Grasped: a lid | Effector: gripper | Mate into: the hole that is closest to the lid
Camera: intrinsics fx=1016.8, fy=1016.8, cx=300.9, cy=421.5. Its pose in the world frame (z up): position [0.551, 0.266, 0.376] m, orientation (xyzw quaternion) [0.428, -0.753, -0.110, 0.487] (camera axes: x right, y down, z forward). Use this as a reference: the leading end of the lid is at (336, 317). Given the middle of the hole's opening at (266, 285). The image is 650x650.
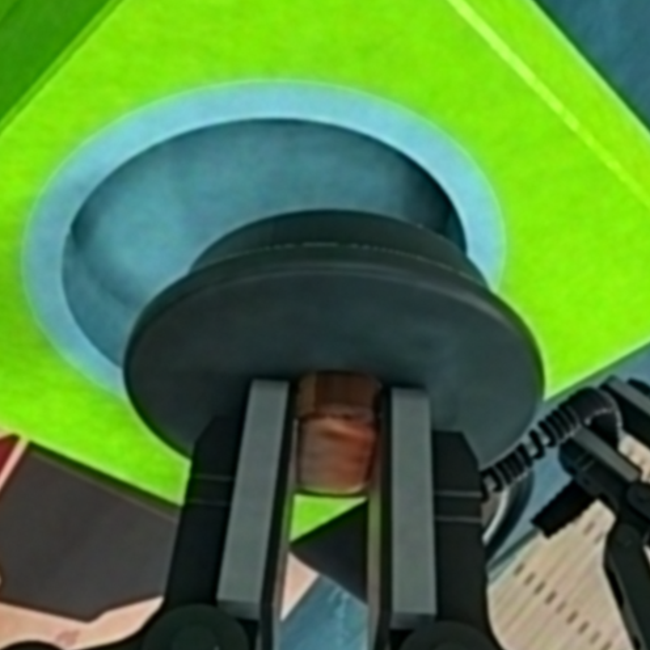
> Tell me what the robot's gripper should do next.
Tilt the lid's rear end 8° right and 4° closer to the camera, pivoting on its leading end. Move the lid 10.2 mm left and 3.6 mm closer to the camera. Then slide it straight in.
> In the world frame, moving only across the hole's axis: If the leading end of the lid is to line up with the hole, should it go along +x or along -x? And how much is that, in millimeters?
+x, 4.6 mm
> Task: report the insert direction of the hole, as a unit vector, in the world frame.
[-0.04, -0.58, -0.81]
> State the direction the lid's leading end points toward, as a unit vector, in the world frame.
[0.01, -0.70, -0.72]
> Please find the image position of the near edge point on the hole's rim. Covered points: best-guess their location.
(244, 118)
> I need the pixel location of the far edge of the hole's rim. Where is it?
(283, 405)
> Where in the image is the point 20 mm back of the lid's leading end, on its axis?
(329, 426)
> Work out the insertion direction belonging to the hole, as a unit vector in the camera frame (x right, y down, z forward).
[-0.07, -0.80, 0.59]
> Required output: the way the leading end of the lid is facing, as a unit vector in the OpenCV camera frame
[0.06, -0.85, 0.53]
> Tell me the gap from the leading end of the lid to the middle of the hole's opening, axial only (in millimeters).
5.0 mm
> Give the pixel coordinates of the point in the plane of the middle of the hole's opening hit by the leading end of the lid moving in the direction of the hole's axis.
(333, 294)
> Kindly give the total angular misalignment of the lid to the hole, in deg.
9°
